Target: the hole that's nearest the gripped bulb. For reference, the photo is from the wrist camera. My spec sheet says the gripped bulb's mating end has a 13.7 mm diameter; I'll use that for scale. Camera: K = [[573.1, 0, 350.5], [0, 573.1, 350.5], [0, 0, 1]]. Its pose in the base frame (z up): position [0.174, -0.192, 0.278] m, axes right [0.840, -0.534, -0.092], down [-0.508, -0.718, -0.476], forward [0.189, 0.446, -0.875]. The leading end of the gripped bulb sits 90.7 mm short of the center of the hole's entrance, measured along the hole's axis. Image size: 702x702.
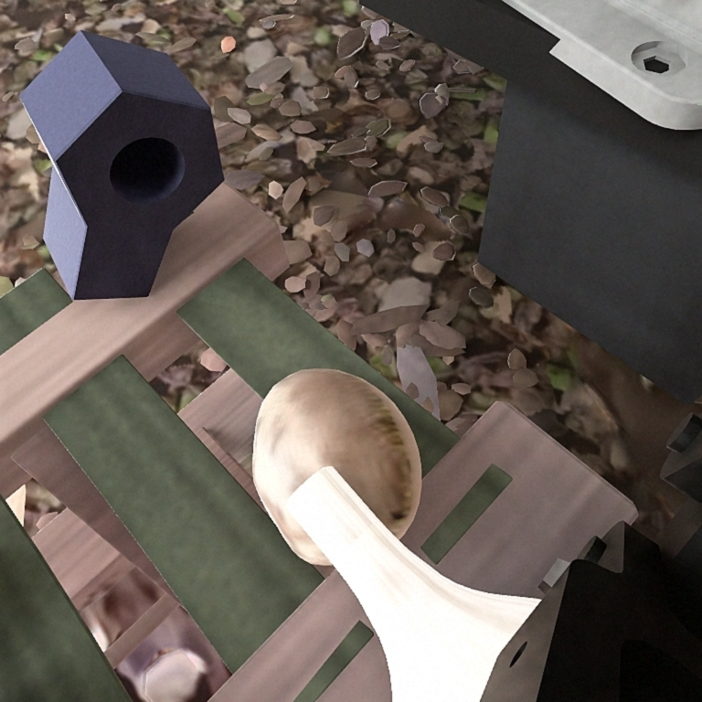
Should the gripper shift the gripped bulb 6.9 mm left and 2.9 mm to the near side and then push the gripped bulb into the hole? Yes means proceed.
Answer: No. That move goes the wrong way. Swing the gripped bulb's back end 8.8 degrees left and 11.5 degrees to the near side, pivoting on its leading end. Shift the gripped bulb 6.9 mm right and 2.9 mm to the near side. Then slide it straight in.
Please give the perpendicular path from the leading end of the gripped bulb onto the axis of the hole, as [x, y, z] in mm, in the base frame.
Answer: [6.7, 0.0, 3.2]
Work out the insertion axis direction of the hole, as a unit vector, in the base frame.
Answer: [0.00, 1.00, 0.00]
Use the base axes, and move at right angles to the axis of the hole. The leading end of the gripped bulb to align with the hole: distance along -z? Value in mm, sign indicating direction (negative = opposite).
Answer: -3.2
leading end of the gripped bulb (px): x=306, y=483
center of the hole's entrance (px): x=148, y=172
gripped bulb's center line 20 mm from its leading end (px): x=380, y=569
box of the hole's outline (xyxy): [110, 137, 184, 203]
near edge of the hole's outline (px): x=131, y=142
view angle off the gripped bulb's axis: 83.1 degrees
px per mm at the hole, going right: 4.0
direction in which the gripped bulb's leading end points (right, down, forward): [-0.67, -0.70, 0.24]
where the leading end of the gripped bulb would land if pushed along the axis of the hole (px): x=129, y=193
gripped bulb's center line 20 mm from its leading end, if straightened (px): x=365, y=580
